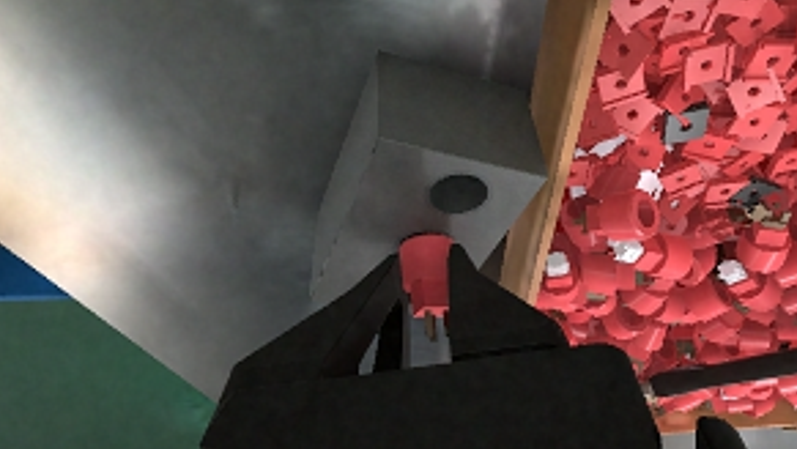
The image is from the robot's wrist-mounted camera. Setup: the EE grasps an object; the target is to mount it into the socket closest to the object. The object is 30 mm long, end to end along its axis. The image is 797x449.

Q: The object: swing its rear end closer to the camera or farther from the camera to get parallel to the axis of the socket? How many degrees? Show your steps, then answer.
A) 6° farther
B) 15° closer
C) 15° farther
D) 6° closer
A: Leading end at [426, 243]
20 mm back along its center line: [433, 306]
If it were straight, that would be at [430, 299]
The difference has a component of 9.3 px farther from the camera
At about 1.76 px/mm, that's 9.3 / 1.76 = 5.3 mm
Its rear end leans asin(5.3 / 20) = 15° that way, so its leading end points closer to the camera
So: B
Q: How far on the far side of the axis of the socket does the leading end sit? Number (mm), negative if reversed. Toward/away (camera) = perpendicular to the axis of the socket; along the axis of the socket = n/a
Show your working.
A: Leading end at [426, 243], socket at [425, 248]
Gap along the axis ≈ 4.1 mm
Pushed straight in, it lands at [425, 233]
Its miss has a component of 14.9 px closer to the camera
Scale that way ≈ 1.85 px/mm
Offset = 14.9 / 1.85 = 8.1 mm
So: -8.1
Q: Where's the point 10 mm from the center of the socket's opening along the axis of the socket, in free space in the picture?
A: [426, 274]
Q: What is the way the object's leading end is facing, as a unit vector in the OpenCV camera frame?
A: [-0.10, -0.88, 0.46]
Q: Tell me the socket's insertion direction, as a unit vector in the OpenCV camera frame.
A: [-0.06, -0.73, 0.68]
